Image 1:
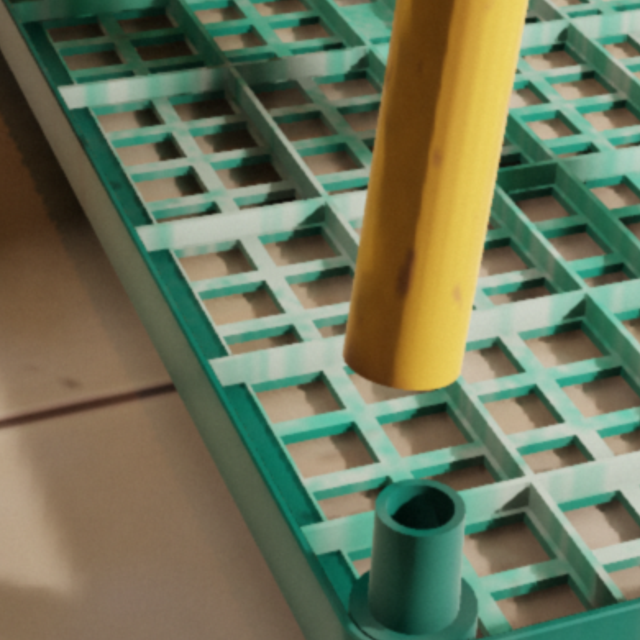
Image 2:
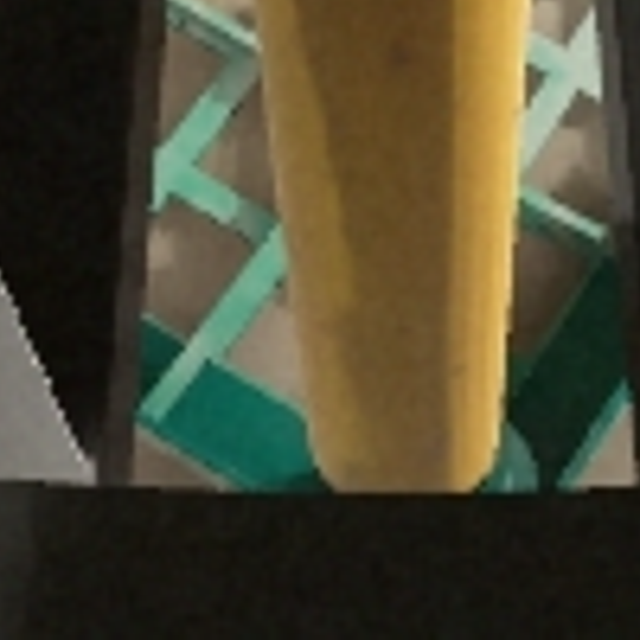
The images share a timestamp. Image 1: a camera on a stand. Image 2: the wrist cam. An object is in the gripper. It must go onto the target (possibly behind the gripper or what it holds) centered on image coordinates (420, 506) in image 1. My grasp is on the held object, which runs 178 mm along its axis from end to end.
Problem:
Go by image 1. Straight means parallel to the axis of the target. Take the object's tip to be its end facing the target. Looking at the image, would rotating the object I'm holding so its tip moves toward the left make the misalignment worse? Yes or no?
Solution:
Yes
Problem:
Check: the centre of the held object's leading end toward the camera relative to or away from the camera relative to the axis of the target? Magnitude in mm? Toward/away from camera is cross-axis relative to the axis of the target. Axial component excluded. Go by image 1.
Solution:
Away, 0.1 mm
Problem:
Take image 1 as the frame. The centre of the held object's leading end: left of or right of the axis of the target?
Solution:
Left
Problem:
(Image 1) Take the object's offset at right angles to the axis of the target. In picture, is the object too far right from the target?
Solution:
No
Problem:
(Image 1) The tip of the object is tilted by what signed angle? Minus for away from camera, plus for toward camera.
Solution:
+7.6°
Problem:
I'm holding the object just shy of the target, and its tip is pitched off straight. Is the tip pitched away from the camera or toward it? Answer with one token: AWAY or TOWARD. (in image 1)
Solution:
TOWARD
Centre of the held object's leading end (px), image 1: (401, 360)
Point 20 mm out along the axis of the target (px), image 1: (427, 413)
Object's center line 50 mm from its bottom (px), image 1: (450, 72)
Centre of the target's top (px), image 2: (442, 455)
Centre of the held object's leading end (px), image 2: (403, 430)
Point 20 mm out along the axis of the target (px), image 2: (443, 425)
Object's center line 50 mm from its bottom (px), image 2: (398, 245)
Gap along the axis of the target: 30.1 mm
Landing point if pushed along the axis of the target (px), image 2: (407, 475)
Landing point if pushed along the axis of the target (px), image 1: (392, 504)
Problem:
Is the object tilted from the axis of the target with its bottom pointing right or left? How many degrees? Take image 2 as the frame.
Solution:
Left, 0.3°
